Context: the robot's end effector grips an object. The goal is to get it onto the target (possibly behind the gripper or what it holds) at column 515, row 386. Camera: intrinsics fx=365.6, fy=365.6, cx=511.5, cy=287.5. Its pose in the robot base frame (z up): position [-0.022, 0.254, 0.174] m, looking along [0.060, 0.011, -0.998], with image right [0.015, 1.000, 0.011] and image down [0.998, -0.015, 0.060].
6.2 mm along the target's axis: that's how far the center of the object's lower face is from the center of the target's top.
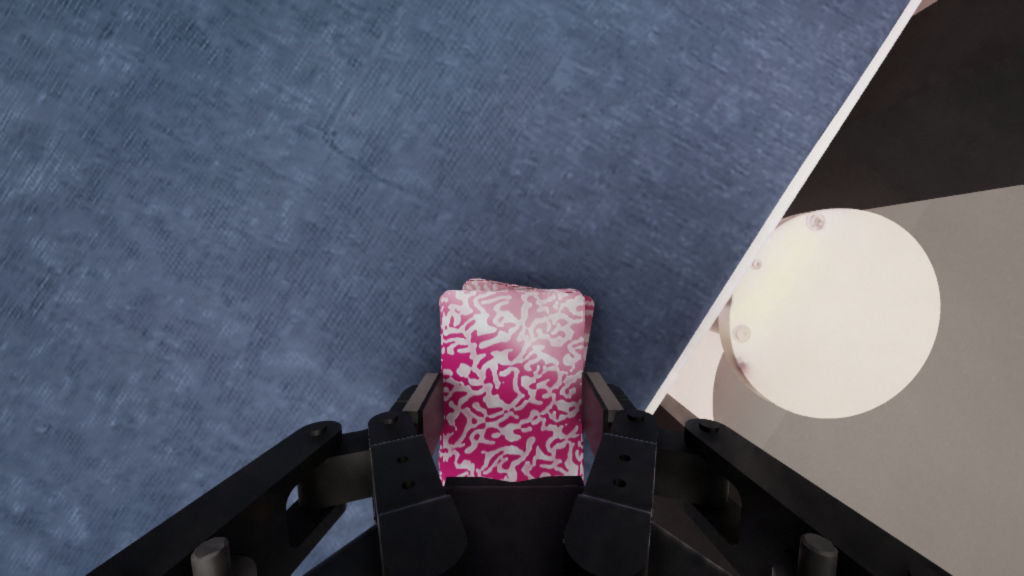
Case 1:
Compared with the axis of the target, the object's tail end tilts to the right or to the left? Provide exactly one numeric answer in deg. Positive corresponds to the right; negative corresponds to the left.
0
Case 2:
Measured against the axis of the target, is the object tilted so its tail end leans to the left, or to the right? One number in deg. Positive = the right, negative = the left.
0
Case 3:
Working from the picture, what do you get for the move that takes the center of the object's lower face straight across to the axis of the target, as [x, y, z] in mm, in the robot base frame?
[-0.6, 0.4, 0.0]
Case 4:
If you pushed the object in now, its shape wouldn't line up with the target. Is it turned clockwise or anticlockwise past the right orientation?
It's turned anticlockwise past it.
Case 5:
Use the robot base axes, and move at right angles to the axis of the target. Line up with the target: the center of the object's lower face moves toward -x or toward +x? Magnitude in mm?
-x, 0.6 mm
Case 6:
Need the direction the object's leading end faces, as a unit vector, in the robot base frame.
[0.00, 0.00, -1.00]
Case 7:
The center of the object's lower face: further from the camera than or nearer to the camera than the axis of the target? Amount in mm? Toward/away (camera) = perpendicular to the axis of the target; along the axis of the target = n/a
further, 0.5 mm
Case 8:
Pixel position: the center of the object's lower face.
(514, 392)
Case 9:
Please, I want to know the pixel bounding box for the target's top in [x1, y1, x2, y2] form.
[436, 278, 596, 490]
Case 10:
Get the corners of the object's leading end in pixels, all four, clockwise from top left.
(441, 291), (581, 287), (584, 490), (449, 494)
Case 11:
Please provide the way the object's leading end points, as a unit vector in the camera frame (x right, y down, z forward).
[-0.01, -0.06, 1.00]
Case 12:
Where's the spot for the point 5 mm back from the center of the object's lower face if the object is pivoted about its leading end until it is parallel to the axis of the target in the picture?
(514, 397)
